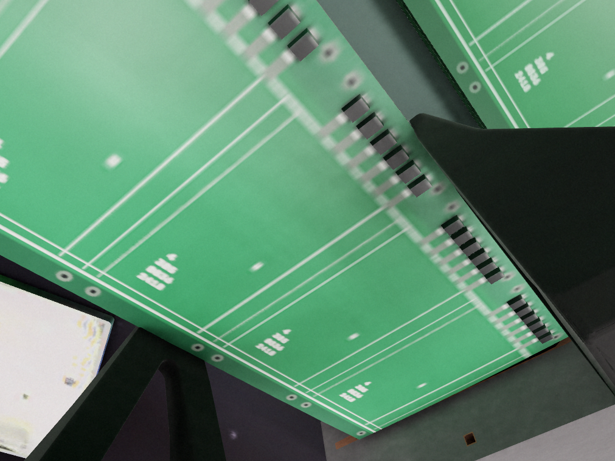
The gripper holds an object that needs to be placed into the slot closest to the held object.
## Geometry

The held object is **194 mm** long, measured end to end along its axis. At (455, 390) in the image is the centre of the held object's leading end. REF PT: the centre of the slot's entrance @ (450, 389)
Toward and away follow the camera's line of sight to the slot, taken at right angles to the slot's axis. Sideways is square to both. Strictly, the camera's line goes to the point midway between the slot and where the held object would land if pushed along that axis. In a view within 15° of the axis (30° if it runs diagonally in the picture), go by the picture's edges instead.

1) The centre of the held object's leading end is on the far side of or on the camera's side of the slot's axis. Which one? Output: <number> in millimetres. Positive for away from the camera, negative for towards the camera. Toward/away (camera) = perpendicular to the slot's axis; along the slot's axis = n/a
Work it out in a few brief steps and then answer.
Leading end at (455, 390), slot at (450, 389)
Gap along the axis ≈ 2.2 mm
Pushed straight in, it lands at (458, 392)
Its miss has a component of 8.1 px towards the camera
Scale that way ≈ 2.78 px/mm
Offset = 8.1 / 2.78 = 2.9 mm
Final answer: -2.9
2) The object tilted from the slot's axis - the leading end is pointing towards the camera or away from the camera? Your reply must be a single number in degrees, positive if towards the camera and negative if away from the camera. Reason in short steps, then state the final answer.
If it were straight, the object would be seen about 30° from end-on
It's seen about 31° from end-on
Its back end leans 31 - 30 = 1° away from the camera, so its leading end points towards the camera
Final answer: 1
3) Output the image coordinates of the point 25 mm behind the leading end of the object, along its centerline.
(418, 362)
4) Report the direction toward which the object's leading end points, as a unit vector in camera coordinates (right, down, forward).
[0.63, 0.54, 0.56]
